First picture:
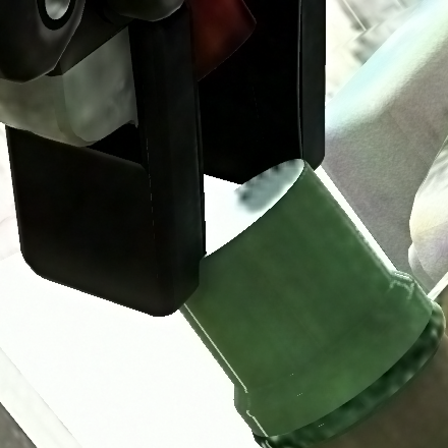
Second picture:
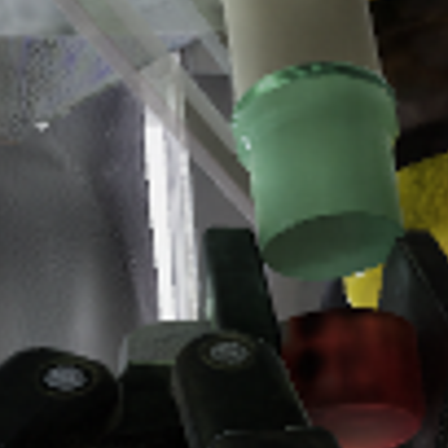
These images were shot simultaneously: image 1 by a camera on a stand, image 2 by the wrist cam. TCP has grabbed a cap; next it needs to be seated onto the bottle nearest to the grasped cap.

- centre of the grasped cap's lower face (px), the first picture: [168, 80]
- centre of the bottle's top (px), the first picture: [227, 216]
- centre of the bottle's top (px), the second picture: [333, 248]
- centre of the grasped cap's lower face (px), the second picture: [330, 346]
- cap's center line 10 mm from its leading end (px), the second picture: [338, 412]
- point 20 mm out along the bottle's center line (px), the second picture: [351, 375]
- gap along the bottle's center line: 16.5 mm
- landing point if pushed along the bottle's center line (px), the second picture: [316, 241]
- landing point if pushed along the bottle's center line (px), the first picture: [254, 195]

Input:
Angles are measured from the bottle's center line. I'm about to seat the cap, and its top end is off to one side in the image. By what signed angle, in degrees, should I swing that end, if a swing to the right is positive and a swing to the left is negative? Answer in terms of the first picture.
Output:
-4°

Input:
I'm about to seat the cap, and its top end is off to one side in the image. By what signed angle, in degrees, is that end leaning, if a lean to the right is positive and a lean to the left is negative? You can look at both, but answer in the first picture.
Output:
4°

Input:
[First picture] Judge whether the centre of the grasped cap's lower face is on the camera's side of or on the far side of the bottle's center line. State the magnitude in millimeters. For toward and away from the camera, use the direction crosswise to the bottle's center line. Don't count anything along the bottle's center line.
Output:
far side, 0.4 mm

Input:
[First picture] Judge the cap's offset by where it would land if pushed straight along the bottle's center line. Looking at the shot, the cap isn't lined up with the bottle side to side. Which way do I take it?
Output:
Left

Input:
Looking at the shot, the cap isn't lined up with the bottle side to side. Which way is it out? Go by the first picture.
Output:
Right

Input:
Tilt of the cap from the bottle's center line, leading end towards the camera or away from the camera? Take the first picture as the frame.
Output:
away

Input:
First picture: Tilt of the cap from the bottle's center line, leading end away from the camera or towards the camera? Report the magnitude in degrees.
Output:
away, 2 deg

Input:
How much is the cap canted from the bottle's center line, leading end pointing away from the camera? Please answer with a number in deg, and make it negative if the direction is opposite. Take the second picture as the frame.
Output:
+4

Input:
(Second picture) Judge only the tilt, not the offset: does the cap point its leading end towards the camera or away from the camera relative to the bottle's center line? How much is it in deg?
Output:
away, 4 deg
